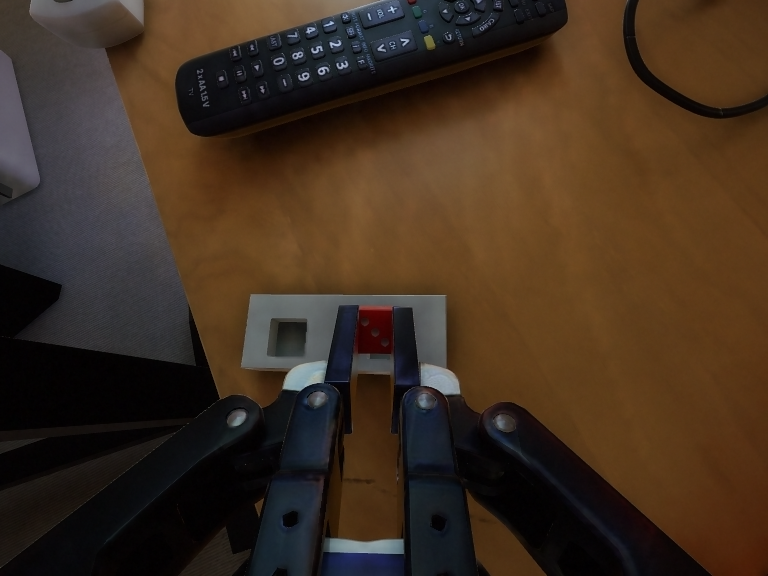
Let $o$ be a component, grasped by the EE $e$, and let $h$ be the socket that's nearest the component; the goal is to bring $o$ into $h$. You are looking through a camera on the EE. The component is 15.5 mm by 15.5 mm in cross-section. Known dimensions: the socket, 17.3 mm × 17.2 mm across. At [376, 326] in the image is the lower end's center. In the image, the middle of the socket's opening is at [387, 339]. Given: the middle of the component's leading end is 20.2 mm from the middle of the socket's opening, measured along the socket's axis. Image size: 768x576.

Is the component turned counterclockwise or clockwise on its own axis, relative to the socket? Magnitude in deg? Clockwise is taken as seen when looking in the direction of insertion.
0 deg
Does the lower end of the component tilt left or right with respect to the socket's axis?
left
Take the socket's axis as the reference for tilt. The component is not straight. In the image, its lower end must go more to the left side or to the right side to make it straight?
right
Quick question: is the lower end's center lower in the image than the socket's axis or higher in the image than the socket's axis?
higher
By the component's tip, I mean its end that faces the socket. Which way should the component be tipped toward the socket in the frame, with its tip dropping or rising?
dropping
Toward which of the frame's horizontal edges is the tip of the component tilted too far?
Toward the top edge
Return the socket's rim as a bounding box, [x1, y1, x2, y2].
[366, 319, 407, 359]
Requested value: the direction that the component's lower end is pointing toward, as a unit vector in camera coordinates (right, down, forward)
[0.01, -0.02, 1.00]
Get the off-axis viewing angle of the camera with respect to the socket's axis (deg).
10
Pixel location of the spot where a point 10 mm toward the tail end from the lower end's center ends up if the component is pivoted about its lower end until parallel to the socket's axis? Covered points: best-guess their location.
[372, 321]
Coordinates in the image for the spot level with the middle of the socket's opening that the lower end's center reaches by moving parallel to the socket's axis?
[382, 334]
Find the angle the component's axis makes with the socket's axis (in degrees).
18
